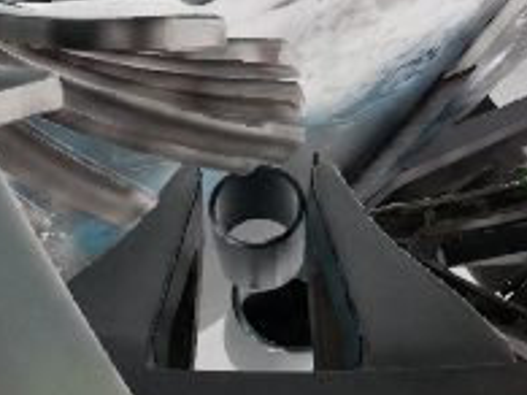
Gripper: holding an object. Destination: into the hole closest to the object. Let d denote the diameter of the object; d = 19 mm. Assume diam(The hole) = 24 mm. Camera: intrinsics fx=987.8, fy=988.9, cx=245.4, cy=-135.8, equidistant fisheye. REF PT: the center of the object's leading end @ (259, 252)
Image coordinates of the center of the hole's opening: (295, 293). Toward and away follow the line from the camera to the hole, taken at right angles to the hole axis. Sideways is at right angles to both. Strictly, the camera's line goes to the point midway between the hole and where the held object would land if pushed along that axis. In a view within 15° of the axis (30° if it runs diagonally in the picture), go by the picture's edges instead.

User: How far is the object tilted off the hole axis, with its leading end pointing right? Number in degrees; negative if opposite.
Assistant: +8

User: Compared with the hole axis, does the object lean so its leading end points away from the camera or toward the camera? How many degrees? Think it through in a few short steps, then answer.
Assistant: Leading end at (259, 252)
20 mm back along its center line: (257, 213)
If it were straight, that would be at (266, 226)
The difference has a component of 9.6 px away from the camera
At about 4.72 px/mm, that's 9.6 / 4.72 = 2.0 mm
Its back end leans asin(2.0 / 20) = 6° that way, so its leading end points toward the camera
=> Toward, 6°

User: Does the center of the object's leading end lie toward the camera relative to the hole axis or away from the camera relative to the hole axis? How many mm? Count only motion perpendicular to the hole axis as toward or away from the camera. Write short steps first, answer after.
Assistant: Leading end at (259, 252), hole at (295, 293)
Gap along the axis ≈ 1.7 mm
Pushed straight in, it lands at (259, 255)
Its miss has a component of 24.1 px away from the camera
Scale that way ≈ 4.36 px/mm
Offset = 24.1 / 4.36 = 5.5 mm
=> Away, 5.5 mm

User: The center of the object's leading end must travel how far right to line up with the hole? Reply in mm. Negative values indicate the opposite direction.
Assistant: +10.4

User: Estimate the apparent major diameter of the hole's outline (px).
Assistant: 112 px

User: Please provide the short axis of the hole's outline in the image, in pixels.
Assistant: 105 px

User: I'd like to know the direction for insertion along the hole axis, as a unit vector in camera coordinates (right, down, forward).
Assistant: [-0.06, 0.61, 0.79]

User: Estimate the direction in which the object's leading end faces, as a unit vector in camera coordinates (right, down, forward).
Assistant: [0.04, 0.72, 0.69]

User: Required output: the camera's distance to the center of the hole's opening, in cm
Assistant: 21.9 cm

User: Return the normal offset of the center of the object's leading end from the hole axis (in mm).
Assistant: 11.8 mm
